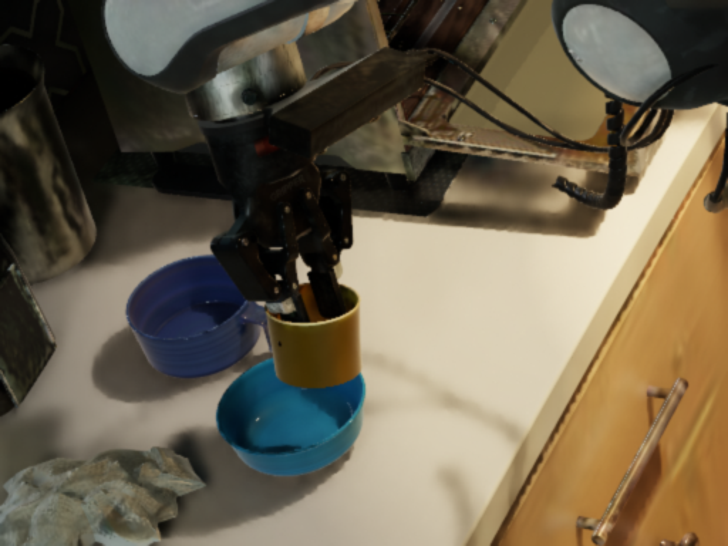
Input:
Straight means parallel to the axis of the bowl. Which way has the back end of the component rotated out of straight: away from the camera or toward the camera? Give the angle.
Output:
Away from the camera, 11.0°
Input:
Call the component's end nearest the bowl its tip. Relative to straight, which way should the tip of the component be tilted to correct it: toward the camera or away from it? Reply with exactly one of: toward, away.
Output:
away
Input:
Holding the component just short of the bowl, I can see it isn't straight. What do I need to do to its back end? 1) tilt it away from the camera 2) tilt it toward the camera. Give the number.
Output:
2
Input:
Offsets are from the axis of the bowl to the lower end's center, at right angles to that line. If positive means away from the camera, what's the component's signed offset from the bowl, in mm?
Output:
-24.3 mm
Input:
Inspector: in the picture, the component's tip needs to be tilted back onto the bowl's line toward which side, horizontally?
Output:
Right
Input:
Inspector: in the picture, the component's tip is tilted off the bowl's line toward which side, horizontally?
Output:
Left
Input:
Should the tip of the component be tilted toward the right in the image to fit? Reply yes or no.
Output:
yes
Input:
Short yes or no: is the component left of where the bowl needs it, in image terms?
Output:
No
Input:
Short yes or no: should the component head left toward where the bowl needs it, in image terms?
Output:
Yes
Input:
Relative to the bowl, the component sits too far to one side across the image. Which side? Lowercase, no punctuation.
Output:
right
